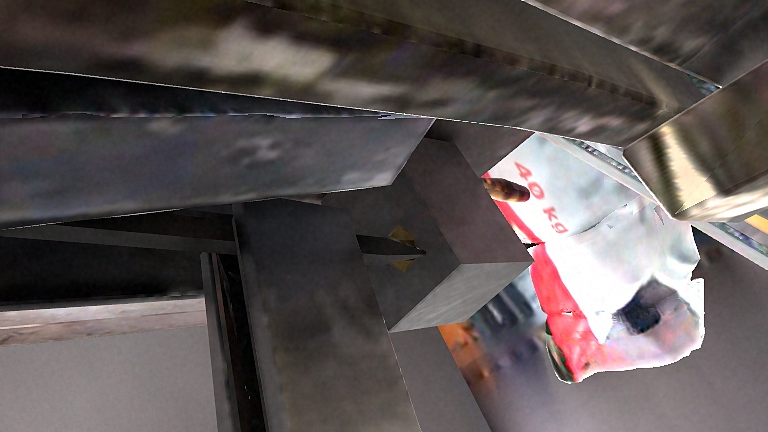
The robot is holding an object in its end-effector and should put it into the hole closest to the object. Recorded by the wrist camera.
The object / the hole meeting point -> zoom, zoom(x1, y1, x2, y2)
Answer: zoom(330, 190, 500, 360)
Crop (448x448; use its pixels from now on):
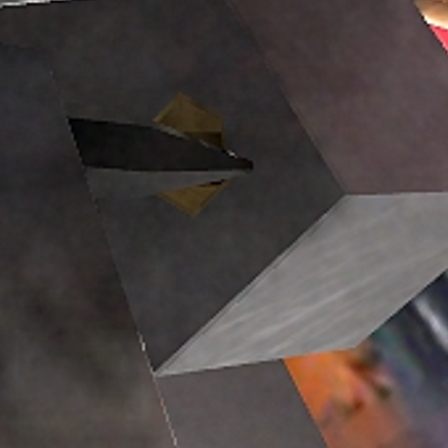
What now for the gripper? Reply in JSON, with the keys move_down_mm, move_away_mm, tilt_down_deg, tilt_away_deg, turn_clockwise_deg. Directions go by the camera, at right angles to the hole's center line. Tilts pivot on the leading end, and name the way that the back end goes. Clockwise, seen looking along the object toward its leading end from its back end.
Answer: {"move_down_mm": -1.2, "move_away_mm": 9.1, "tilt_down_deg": 5, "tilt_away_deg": -11, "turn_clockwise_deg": 0}
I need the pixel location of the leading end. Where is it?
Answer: x=251, y=167
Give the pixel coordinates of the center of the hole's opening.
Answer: x=186, y=154
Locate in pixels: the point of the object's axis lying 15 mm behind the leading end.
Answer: x=115, y=153
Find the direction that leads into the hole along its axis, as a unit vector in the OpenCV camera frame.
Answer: [0.68, 0.03, 0.73]
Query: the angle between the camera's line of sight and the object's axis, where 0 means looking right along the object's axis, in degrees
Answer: 50°
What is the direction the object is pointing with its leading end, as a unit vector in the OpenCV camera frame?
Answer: [0.80, 0.11, 0.59]
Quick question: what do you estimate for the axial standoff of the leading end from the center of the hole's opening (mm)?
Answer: 2 mm
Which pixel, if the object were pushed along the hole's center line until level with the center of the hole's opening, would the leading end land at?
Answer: x=262, y=166
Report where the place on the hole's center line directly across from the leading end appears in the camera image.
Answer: x=175, y=154
